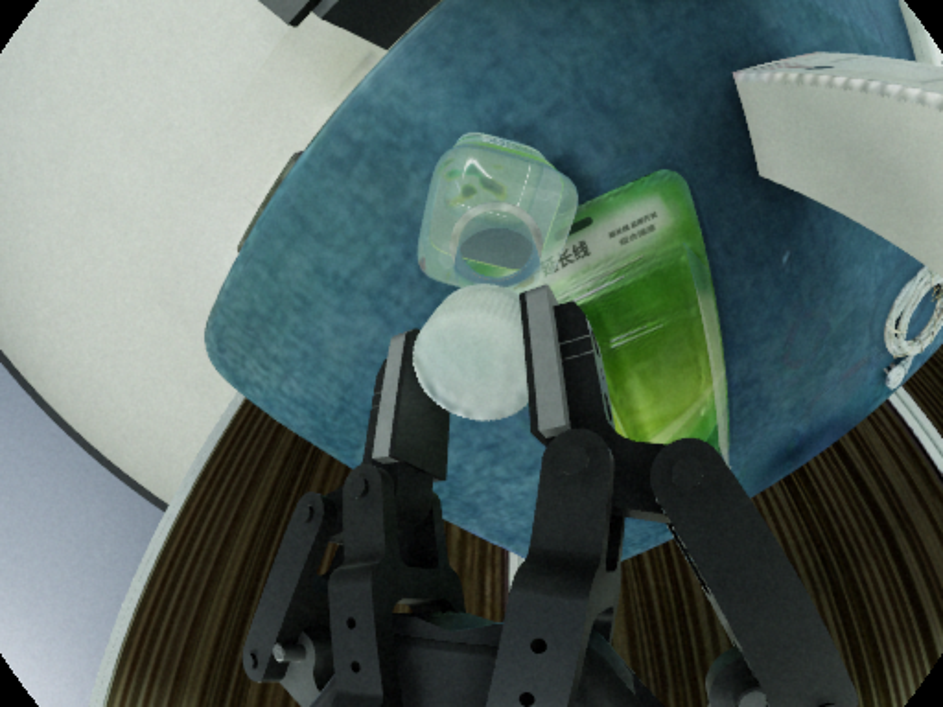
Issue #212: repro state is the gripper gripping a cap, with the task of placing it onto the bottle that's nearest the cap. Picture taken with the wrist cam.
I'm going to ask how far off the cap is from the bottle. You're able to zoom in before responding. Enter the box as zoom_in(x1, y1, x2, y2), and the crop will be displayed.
zoom_in(380, 140, 650, 410)
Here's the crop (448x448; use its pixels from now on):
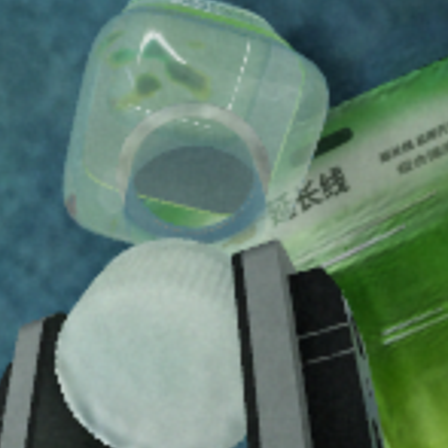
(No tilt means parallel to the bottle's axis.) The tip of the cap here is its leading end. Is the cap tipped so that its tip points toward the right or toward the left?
Its tip points toward the right.
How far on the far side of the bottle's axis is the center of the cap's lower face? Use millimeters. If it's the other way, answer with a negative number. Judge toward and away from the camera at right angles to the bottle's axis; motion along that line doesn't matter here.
13.3
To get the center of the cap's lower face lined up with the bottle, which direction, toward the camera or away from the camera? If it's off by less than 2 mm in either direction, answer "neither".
Toward
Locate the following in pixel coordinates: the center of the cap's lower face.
(179, 328)
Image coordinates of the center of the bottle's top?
(193, 177)
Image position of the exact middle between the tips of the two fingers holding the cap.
(169, 345)
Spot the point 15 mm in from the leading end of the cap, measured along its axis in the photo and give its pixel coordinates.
(159, 375)
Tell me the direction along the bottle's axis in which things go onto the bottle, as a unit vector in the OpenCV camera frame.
[0.04, -0.59, 0.81]
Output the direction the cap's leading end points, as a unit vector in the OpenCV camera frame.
[0.23, -0.50, 0.84]
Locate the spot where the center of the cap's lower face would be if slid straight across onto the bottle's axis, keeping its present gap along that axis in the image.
(197, 257)
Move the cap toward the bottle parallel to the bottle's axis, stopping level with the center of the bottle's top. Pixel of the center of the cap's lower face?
(180, 235)
